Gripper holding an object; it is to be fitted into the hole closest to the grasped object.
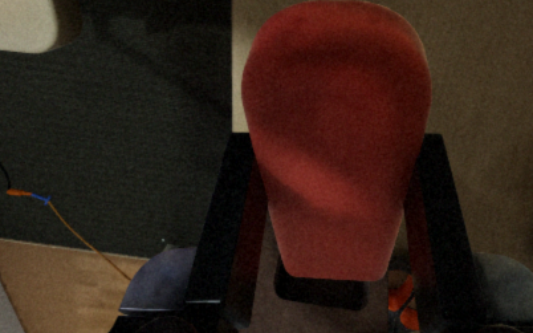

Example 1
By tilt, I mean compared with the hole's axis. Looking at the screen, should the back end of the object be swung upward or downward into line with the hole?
downward
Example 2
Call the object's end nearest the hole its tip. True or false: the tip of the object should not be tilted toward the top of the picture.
False
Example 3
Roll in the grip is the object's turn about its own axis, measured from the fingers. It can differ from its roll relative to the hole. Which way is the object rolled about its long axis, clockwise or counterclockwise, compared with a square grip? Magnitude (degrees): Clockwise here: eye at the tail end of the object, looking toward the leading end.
Clockwise, 1 degree
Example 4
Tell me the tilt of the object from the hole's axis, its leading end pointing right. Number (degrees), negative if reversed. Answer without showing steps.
5
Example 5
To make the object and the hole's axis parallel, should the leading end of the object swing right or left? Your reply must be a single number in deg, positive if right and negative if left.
-5
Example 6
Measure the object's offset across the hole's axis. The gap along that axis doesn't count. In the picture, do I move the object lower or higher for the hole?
Move it lower in the picture.
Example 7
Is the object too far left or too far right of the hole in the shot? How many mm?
Right, 2.8 mm
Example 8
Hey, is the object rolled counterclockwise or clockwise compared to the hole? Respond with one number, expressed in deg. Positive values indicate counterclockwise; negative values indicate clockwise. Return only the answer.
4
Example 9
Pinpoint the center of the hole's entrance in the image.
[323, 275]
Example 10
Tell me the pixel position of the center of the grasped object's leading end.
[335, 252]
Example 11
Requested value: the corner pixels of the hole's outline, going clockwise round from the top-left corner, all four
[281, 241], [371, 254], [369, 312], [270, 297]
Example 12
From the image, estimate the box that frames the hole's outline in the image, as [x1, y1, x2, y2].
[270, 241, 371, 312]
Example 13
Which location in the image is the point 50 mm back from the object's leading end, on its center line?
[335, 196]
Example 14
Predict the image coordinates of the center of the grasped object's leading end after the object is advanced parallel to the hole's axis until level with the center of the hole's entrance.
[328, 270]
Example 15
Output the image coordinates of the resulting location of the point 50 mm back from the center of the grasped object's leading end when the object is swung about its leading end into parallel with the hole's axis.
[350, 212]
